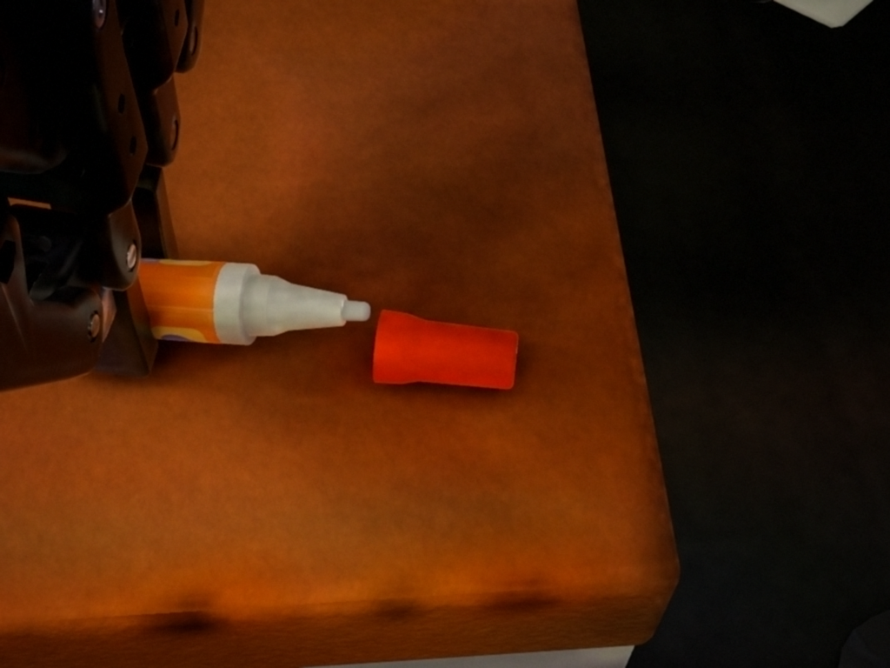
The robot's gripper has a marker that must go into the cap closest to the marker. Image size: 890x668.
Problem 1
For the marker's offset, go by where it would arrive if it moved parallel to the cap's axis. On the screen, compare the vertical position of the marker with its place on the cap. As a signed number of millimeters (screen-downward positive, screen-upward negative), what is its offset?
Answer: -6.5 mm
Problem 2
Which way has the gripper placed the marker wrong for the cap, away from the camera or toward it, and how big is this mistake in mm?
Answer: Toward the camera, 7.1 mm.
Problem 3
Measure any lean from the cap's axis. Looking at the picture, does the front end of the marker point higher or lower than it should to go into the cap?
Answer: higher
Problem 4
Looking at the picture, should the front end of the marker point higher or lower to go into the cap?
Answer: lower
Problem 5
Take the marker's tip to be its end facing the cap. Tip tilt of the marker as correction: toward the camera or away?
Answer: As correction, the tip should be tilted 5° away from the camera.
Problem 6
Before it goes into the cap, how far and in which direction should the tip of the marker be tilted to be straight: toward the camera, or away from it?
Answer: 5° away from the camera
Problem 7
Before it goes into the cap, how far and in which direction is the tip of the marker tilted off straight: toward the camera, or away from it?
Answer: 5° toward the camera
